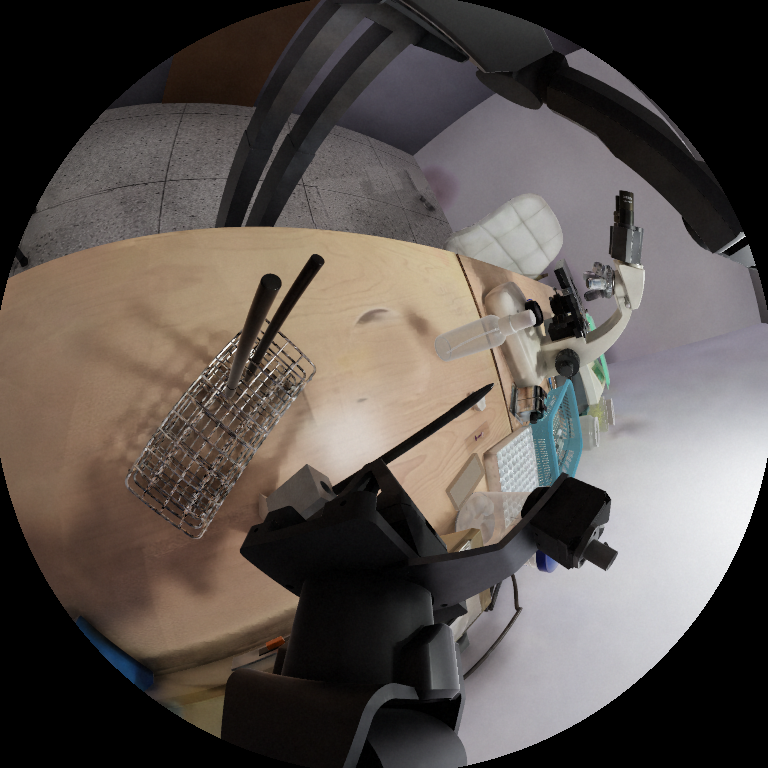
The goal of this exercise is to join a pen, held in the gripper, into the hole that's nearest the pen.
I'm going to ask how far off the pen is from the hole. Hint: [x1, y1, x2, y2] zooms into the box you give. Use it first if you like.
[290, 430, 390, 530]
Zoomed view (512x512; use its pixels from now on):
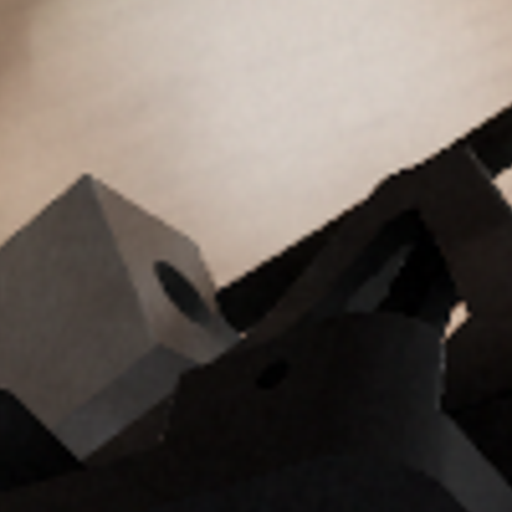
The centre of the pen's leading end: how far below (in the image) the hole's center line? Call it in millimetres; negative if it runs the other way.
6.4
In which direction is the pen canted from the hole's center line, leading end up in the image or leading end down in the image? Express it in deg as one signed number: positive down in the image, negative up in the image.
-8
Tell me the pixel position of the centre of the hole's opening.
(183, 293)
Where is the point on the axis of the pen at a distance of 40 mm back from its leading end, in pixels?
(457, 173)
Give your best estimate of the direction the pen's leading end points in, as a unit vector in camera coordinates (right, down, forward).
[-0.83, 0.55, -0.06]
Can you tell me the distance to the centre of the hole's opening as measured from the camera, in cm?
20.1 cm
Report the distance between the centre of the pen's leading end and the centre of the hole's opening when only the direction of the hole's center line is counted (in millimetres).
1.0 mm
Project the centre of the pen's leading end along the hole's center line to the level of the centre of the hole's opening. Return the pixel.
(223, 318)
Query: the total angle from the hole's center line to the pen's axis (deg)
8 deg
